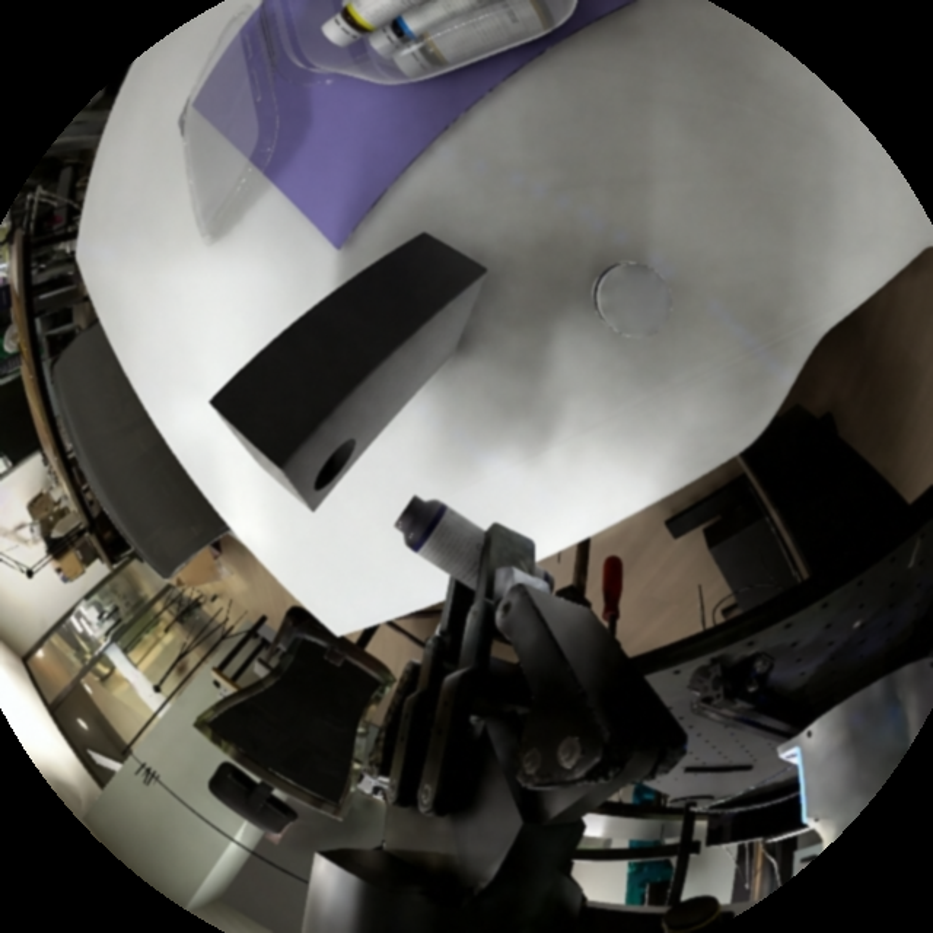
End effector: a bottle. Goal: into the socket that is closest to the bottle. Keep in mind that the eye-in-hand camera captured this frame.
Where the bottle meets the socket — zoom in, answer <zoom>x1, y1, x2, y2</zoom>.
<zoom>270, 380, 520, 630</zoom>
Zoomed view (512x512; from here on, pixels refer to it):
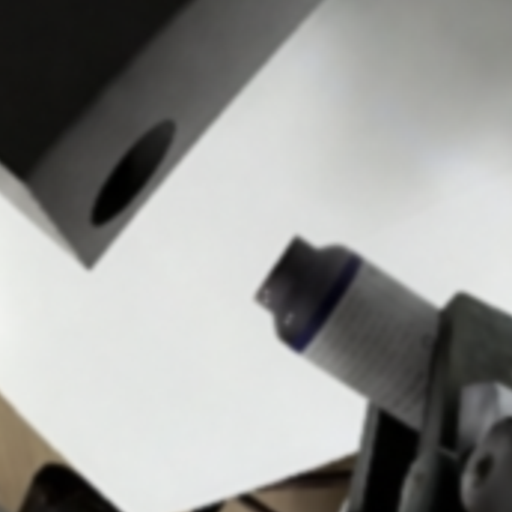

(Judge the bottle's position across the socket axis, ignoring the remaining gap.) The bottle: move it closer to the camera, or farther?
Closer

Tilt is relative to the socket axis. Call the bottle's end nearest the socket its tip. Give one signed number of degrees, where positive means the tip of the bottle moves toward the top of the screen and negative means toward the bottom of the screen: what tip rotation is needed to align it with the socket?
3

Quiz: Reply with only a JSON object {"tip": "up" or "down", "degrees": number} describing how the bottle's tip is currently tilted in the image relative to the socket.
{"tip": "down", "degrees": 3}

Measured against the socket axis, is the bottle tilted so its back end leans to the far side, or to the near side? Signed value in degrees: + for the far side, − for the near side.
2
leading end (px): (274, 267)
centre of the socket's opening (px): (134, 173)
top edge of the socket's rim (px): (174, 121)
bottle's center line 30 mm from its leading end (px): (397, 349)
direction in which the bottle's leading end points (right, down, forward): [-0.82, -0.57, -0.06]
